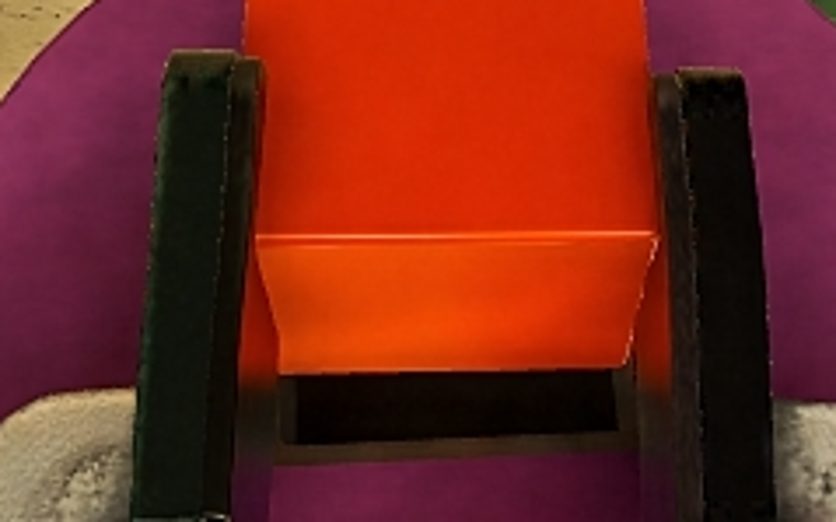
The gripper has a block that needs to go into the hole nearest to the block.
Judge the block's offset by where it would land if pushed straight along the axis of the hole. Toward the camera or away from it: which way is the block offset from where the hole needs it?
Away

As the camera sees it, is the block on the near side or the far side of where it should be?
the far side

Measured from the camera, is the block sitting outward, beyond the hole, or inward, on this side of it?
Outward

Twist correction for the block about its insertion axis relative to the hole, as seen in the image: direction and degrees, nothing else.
counterclockwise 2°

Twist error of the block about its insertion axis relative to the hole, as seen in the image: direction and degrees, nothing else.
clockwise 2°

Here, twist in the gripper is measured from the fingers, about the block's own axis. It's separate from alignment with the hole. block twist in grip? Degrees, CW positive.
-2°

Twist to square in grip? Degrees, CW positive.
+2°

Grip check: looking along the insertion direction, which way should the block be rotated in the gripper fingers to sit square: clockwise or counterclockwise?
Clockwise
